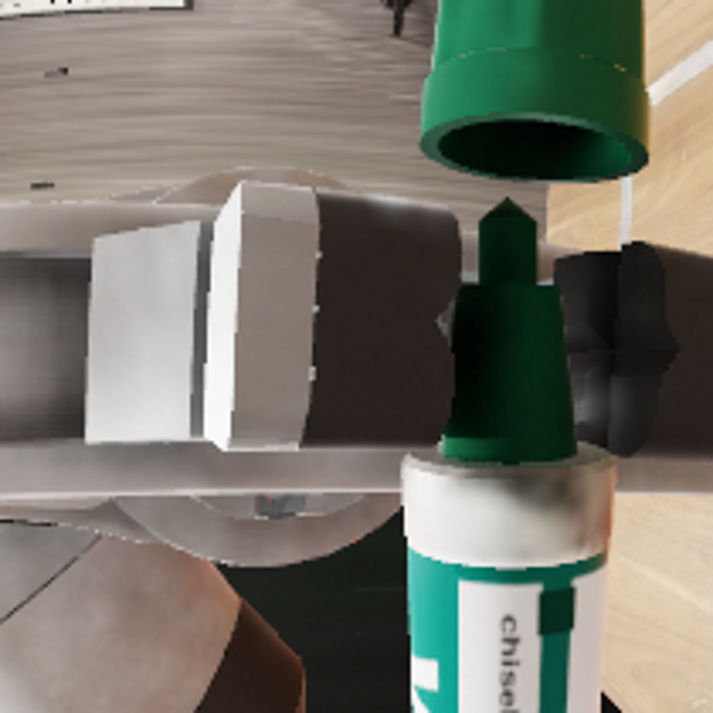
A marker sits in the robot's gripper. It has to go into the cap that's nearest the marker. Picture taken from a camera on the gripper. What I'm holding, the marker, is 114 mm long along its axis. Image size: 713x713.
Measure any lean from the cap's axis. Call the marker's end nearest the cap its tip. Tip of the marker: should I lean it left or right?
Right.
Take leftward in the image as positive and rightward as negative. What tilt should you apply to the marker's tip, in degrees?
-4°
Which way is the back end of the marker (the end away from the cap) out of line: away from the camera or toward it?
Away from the camera
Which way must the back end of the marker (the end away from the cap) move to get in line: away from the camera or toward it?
Toward it
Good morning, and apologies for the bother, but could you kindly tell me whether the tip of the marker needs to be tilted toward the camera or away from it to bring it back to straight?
Away
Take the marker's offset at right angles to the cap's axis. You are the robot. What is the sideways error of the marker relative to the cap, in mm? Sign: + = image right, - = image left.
-1.9 mm
